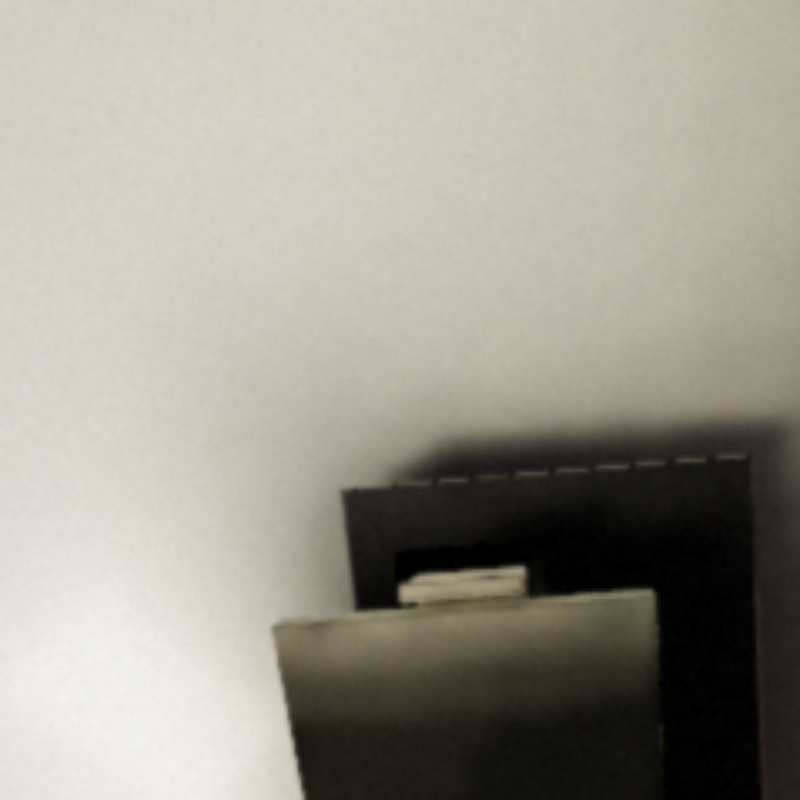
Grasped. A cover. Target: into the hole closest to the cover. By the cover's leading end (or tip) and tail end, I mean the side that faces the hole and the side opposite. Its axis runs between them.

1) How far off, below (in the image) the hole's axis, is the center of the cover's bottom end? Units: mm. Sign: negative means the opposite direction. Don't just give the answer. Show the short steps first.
Leading end at (473, 586), hole at (472, 594)
Gap along the axis ≈ 13.5 mm
Pushed straight in, it lands at (460, 578)
Its miss has a component of 16.6 px toward the top of the picture
Scale that way ≈ 10.02 px/mm
Offset = 16.6 / 10.02 = 1.7 mm
Answer: -1.7
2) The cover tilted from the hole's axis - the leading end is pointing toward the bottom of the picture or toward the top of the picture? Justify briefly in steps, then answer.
Leading end at (473, 586)
10 mm back along its center line: (466, 618)
If it were straight, that would be at (486, 595)
The difference has a component of 23.4 px toward the bottom of the picture
At about 13.02 px/mm, that's 23.4 / 13.02 = 1.8 mm
Its tail end leans asin(1.8 / 10) = 10° that way, so its leading end points toward the top of the picture
Answer: Up
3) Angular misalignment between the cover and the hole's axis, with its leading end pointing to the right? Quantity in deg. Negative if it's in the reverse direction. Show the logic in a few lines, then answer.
Leading end at (473, 586)
10 mm back along its center line: (466, 618)
If it were straight, that would be at (486, 595)
The difference has a component of 20.0 px to the left
At about 12.93 px/mm, that's 20.0 / 12.93 = 1.5 mm
Its tail end leans asin(1.5 / 10) = 9° that way, so its leading end points to the right
Answer: 9
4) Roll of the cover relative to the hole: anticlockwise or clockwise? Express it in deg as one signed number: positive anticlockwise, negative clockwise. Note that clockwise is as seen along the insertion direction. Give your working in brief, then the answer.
Across its leading end, its midline runs from (419, 591) to (527, 582)
Matched to the hole, that would run from (419, 590) to (527, 583)
So it's rolled about 0°
Answer: 0
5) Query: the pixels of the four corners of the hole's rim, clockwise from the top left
(393, 551), (540, 537), (548, 635), (404, 651)
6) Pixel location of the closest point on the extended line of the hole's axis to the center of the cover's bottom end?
(487, 605)
